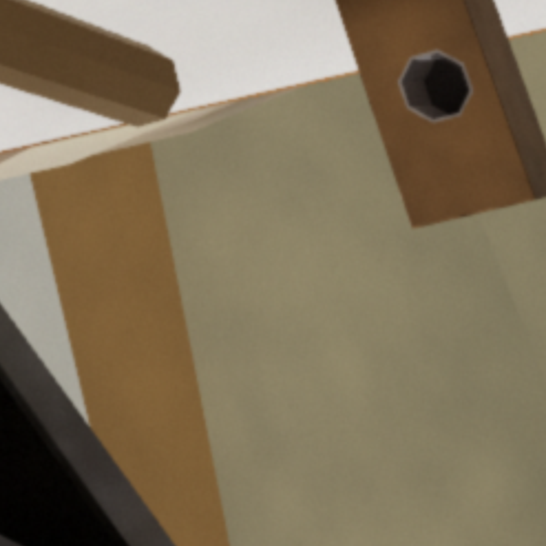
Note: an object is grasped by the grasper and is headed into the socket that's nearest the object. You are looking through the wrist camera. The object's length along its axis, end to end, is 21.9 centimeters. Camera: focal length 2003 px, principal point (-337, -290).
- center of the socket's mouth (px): (435, 86)
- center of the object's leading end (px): (143, 86)
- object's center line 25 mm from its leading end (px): (32, 47)
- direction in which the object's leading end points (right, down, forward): [0.63, 0.30, 0.72]
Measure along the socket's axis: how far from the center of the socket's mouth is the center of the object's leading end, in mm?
Can't tell exactly from nearly end-on: roughly 116 to 153 mm. A side view would settle it.
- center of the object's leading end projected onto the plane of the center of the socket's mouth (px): (414, 83)
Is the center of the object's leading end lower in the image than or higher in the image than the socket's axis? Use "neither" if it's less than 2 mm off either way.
neither
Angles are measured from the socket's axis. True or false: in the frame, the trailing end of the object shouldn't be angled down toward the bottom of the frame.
False
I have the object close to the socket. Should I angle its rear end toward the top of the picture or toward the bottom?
Bottom
